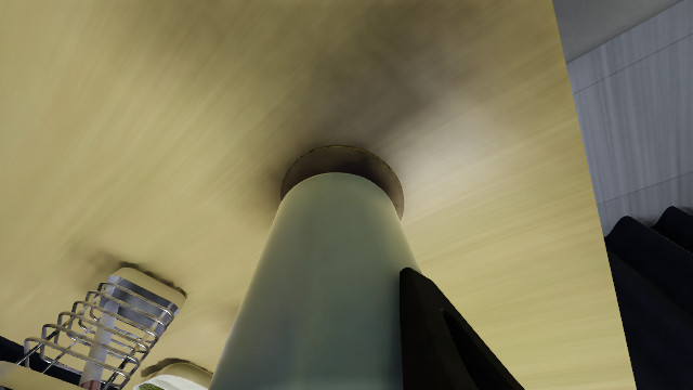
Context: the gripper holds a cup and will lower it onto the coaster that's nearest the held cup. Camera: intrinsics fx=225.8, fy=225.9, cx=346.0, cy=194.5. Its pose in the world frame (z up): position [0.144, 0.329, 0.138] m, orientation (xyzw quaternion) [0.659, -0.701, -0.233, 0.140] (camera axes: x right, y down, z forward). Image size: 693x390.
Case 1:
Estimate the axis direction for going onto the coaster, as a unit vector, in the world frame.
[0.00, 0.00, -1.00]
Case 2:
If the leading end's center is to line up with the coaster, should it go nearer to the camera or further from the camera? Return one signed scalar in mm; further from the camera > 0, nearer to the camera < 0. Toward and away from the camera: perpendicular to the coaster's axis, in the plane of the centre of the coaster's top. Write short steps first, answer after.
Leading end at [337, 223], coaster at [340, 206]
Gap along the axis ≈ 13.1 mm
Pushed straight on, it lands at [339, 212]
Its miss has a component of 6.0 px further from the camera
Scale that way ≈ 1.13 px/mm
Offset = 6.0 / 1.13 = 5.3 mm
=> -5.3
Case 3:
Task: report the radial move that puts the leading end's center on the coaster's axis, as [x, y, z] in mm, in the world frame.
[5.2, -1.2, 0.0]
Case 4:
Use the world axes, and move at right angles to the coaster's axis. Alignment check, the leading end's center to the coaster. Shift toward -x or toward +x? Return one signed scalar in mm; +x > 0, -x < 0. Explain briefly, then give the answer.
Move to the right ≈ -0.3 mm, along [-0.29, -0.96, 0.00]
Move further from the camera ≈ -5.3 mm, along [-0.96, 0.29, 0.00]
x: -0.3 × -0.29 + -5.3 × -0.96 = 5.2 mm
=> 5.2
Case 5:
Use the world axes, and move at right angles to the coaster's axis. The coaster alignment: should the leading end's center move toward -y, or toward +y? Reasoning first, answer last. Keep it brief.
Move to the right ≈ -0.3 mm, along [-0.29, -0.96, 0.00]
Move further from the camera ≈ -5.3 mm, along [-0.96, 0.29, 0.00]
y: -0.3 × -0.96 + -5.3 × 0.29 = -1.2 mm
=> -y
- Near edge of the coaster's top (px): [354, 148]
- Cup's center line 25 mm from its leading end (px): [337, 250]
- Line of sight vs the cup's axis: 39°
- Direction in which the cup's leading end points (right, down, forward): [-0.04, -0.52, 0.85]
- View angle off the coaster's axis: 35°
